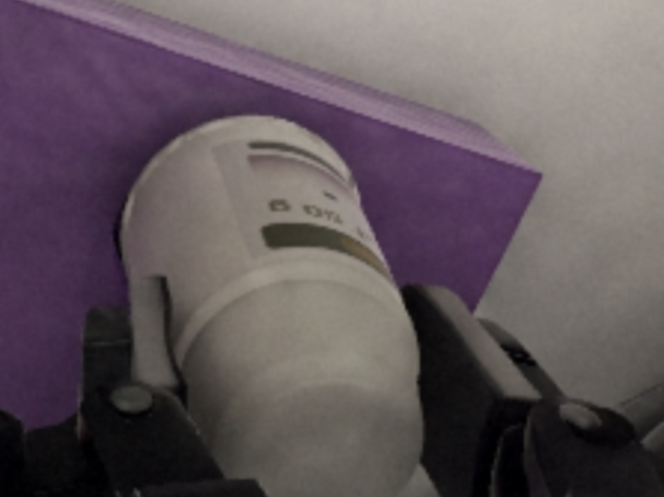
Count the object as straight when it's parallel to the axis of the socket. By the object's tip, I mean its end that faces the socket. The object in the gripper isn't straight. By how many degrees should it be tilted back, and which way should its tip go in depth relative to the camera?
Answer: 4°, tip away from the camera
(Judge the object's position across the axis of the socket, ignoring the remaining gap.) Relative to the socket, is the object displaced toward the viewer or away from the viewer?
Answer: Toward the viewer
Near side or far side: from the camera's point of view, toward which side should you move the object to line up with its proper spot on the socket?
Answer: Far side
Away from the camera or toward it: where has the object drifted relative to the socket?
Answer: Toward it
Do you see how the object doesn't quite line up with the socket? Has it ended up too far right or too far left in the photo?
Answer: It's ended up too far right.
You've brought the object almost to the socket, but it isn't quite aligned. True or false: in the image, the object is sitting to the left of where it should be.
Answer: False
